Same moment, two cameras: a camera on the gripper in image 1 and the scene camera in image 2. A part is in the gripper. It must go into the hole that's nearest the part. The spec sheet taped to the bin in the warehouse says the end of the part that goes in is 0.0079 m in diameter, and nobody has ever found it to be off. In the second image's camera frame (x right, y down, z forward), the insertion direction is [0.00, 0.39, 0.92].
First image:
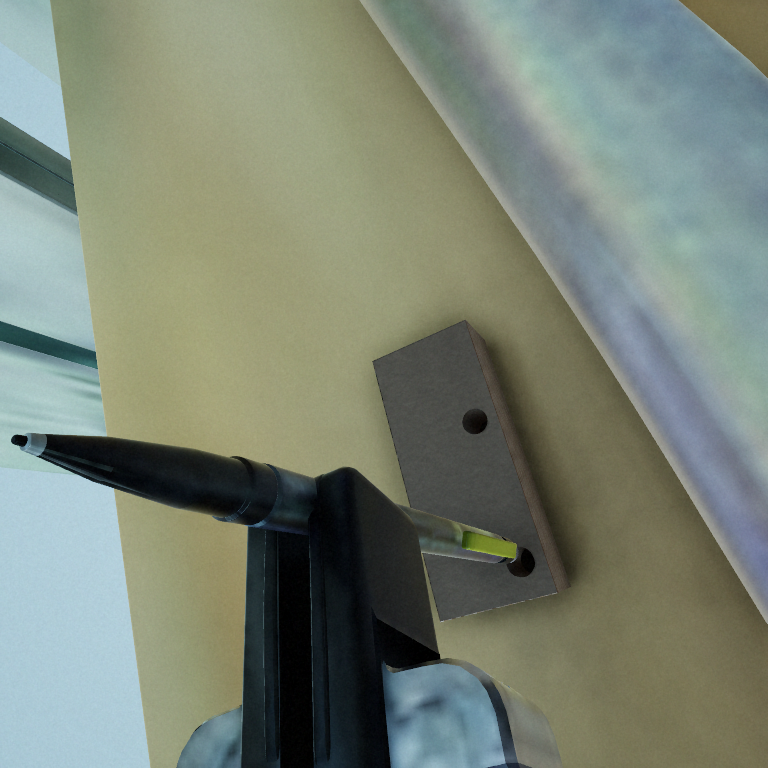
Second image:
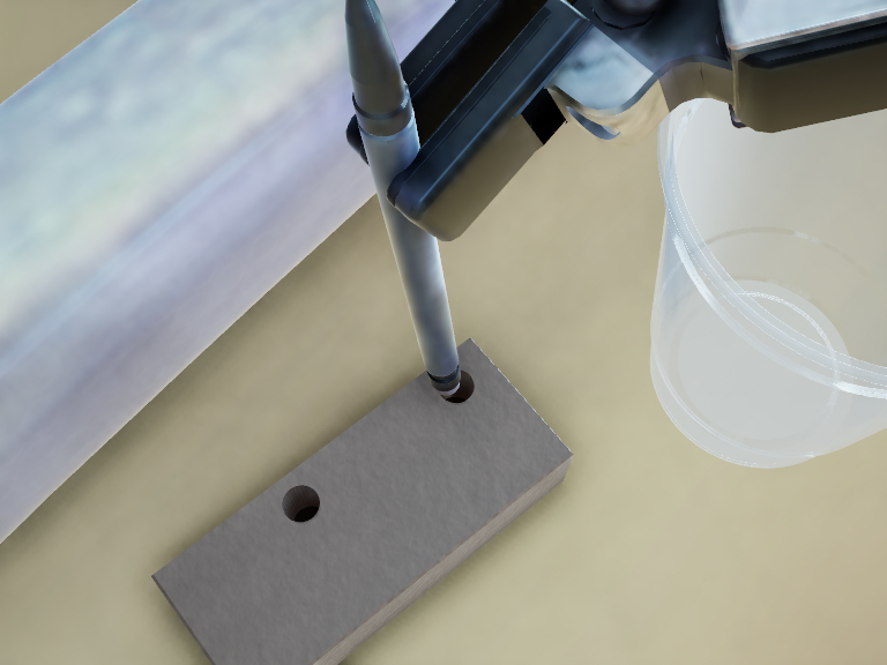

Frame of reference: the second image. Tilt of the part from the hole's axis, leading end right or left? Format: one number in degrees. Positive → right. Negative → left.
4
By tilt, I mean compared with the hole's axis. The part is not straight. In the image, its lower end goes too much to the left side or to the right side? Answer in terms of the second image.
right
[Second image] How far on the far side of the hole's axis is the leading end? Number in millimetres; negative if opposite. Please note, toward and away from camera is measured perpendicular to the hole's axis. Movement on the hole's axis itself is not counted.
-2.5
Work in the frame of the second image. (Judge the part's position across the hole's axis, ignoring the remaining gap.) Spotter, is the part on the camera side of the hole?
Yes
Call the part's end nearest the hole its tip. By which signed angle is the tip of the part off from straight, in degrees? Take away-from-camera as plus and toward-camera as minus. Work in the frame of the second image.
+2°
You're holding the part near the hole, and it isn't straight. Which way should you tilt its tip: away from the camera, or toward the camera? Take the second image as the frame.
toward
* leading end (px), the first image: (508, 551)
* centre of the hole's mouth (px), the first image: (520, 561)
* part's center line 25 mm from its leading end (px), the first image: (483, 546)
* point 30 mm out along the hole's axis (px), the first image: (493, 566)
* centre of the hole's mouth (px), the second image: (456, 386)
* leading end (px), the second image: (446, 383)
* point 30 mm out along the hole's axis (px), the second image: (457, 339)
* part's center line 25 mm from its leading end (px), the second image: (438, 348)
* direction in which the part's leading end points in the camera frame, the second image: [0.07, 0.35, 0.93]
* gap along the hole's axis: 8.5 mm
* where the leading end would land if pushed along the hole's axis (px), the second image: (446, 395)
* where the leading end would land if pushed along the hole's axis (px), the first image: (515, 551)
